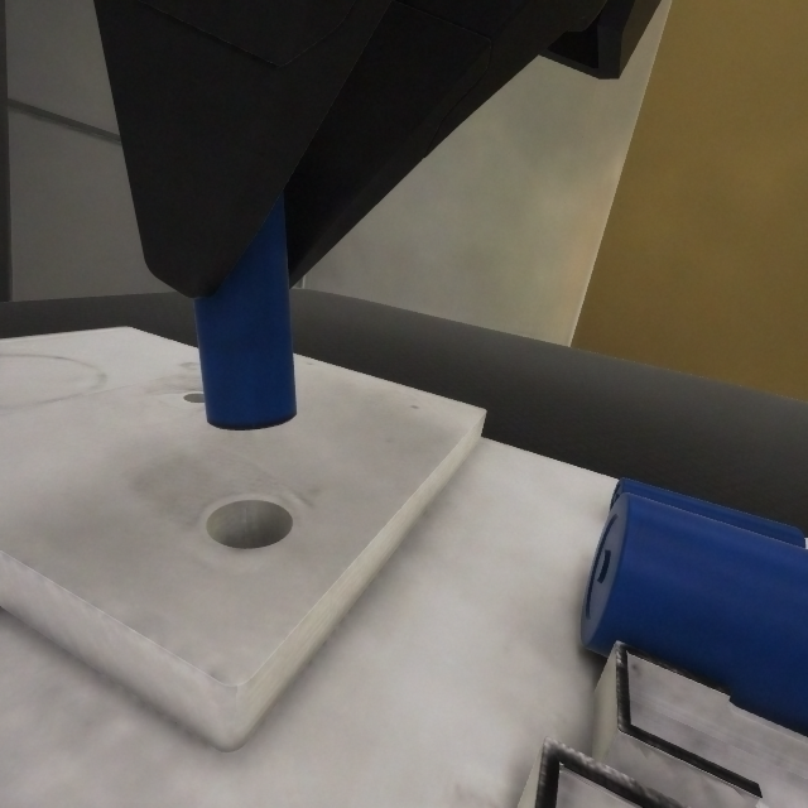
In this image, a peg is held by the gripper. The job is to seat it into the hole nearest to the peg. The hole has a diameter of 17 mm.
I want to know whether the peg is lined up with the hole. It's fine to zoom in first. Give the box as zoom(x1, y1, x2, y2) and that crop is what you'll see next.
zoom(20, 240, 470, 690)
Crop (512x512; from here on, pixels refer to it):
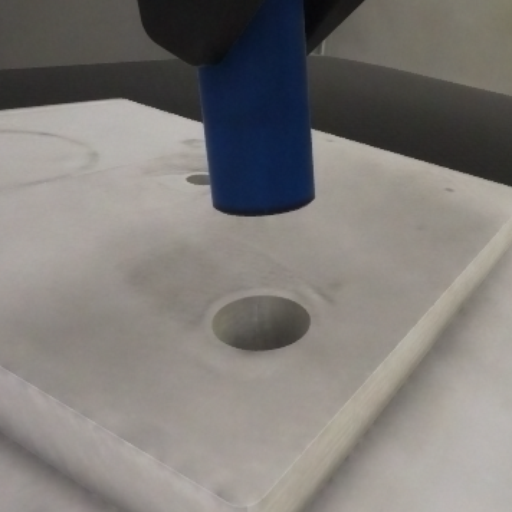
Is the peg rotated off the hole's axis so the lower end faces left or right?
Right
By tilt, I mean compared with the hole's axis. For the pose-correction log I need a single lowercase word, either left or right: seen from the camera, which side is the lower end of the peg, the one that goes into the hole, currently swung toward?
right
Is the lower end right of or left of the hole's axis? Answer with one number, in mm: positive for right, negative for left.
-0.8
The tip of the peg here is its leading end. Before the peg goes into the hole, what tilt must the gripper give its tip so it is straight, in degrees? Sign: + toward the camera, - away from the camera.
-7°
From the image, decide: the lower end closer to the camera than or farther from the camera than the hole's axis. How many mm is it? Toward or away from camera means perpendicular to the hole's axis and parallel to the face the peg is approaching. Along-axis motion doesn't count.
Closer, 3.5 mm
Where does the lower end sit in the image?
[265, 202]
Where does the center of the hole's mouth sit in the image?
[262, 320]
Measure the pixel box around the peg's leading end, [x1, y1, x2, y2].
[212, 189, 315, 217]
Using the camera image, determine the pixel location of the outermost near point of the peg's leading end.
[263, 217]
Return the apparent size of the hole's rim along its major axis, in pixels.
97 px
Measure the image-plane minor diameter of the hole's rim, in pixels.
54 px
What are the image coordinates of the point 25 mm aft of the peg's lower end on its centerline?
[251, 43]
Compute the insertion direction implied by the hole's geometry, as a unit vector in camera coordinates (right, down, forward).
[-0.17, 0.93, 0.33]
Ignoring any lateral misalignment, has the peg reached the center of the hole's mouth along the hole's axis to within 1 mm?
No
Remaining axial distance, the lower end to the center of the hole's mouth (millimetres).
25.3 mm
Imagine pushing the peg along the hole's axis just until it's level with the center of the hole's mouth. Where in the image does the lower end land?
[256, 331]
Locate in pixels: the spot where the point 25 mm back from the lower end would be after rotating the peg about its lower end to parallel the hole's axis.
[275, 46]
